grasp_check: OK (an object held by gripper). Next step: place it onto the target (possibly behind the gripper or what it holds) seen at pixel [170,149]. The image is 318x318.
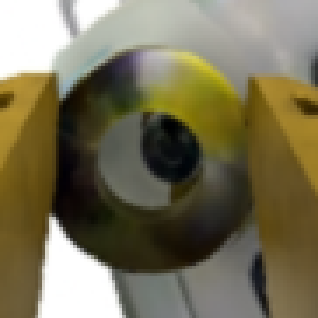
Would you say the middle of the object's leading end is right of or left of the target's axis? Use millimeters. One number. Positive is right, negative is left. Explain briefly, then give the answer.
Leading end at [147, 152], target at [170, 149]
Gap along the axis ≈ 4.7 mm
Pushed straight on, it lands at [150, 147]
Its miss has a component of 20.5 px left
Scale that way ≈ 5.63 px/mm
Offset = 20.5 / 5.63 = 3.6 mm
Answer: -3.6
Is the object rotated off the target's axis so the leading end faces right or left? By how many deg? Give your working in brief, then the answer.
Leading end at [147, 152]
10 mm back along its center line: [146, 178]
If it were straight, that would be at [141, 164]
The difference has a component of 4.9 px right
At about 6.52 px/mm, that's 4.9 / 6.52 = 0.8 mm
Its back end leans asin(0.8 / 10) = 5° that way, so its leading end points left
Answer: left, 5°
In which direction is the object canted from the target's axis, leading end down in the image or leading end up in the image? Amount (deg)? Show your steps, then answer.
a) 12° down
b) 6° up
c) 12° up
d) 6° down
Leading end at [147, 152]
10 mm back along its center line: [146, 178]
If it were straight, that would be at [141, 164]
The difference has a component of 14.0 px down in the image
At about 7.0 px/mm, that's 14.0 / 7.0 = 2.0 mm
Its back end leans asin(2.0 / 10) = 12° that way, so its leading end points up in the image
Answer: c
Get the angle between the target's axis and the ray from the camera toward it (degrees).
10°
